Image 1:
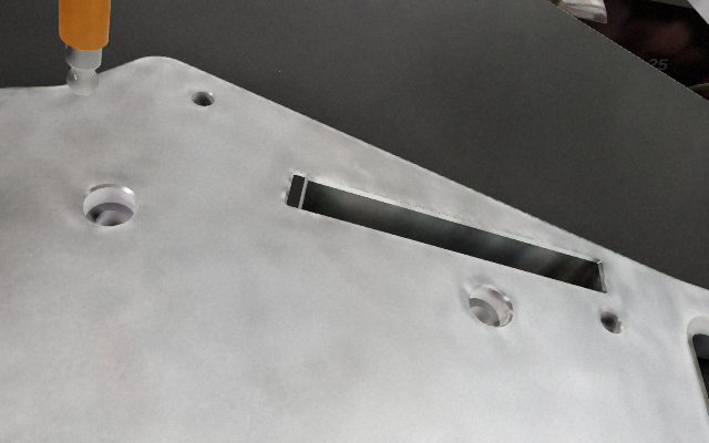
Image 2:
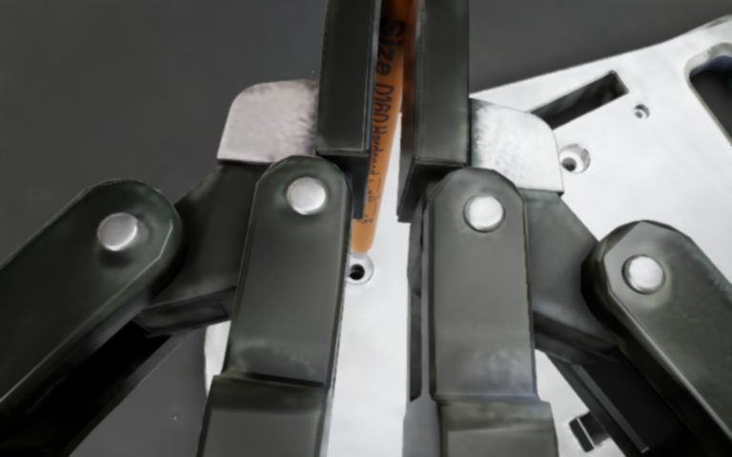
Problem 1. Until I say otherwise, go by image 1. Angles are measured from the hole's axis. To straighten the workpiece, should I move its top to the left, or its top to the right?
Top to the left
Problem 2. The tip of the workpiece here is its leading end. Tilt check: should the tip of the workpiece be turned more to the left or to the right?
right
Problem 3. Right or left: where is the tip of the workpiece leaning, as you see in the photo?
left
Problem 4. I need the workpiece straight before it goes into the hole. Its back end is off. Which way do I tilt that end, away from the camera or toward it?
Toward the camera.
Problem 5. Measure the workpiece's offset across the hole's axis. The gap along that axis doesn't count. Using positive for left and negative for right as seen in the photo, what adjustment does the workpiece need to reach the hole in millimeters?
-3.7 mm
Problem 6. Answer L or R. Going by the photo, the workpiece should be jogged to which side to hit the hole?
R
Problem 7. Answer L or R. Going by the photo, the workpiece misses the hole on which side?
L
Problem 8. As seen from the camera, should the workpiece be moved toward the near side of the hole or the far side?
far
